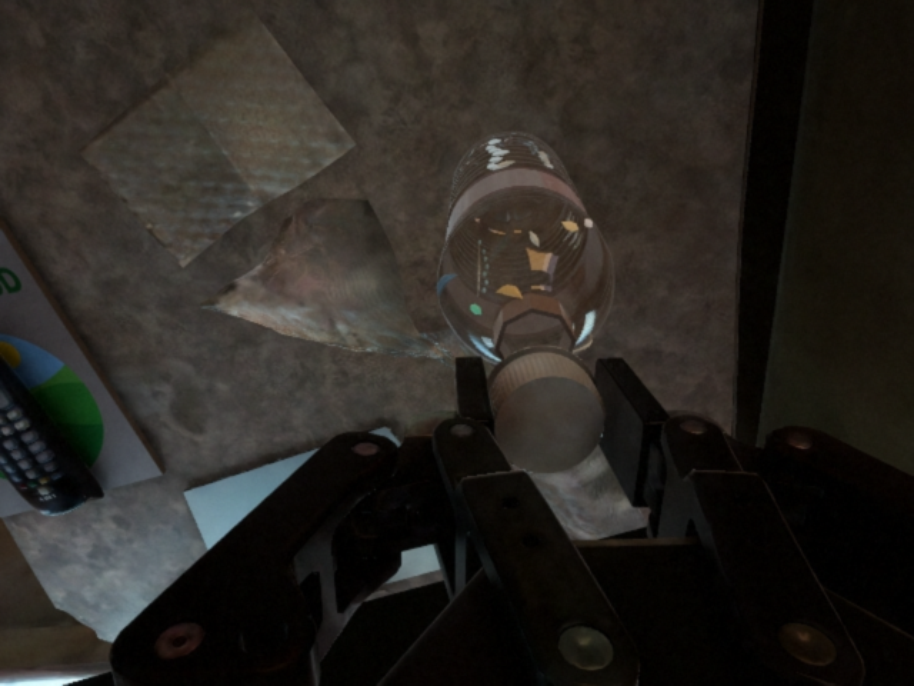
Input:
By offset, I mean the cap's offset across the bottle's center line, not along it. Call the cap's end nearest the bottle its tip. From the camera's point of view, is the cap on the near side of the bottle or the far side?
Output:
The far side.
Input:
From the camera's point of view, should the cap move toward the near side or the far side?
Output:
Toward the near side.
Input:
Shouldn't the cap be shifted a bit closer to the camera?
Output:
Yes
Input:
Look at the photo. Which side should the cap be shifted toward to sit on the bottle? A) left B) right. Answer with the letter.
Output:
B
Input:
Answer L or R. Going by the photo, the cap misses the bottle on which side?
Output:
L
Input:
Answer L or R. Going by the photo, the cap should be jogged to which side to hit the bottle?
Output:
R
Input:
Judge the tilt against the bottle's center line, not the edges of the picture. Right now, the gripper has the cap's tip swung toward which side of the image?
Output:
Left
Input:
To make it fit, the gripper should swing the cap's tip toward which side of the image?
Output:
Right
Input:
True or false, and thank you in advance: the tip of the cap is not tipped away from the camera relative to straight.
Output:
False
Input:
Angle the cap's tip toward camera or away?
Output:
toward
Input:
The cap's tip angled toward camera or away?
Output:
away
